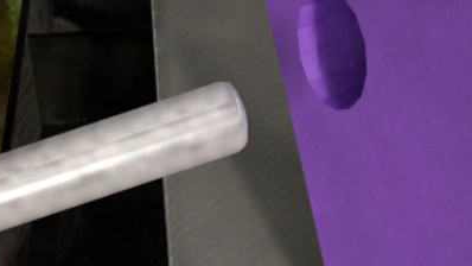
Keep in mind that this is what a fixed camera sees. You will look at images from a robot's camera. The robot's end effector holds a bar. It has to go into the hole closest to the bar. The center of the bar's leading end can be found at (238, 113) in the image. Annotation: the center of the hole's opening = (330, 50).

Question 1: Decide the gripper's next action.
Tilt the bar's tail end 8° toward the viewer, pivoting on its leading end. Shift the bar 3.5 mm toward the top of the picture and 3.7 mm toward the viewer. Then push it straight in.
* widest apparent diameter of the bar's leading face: 72 px
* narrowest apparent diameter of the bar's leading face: 20 px
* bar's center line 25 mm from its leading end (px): (52, 173)
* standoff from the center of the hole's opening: 12.3 mm
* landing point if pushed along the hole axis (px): (322, 83)
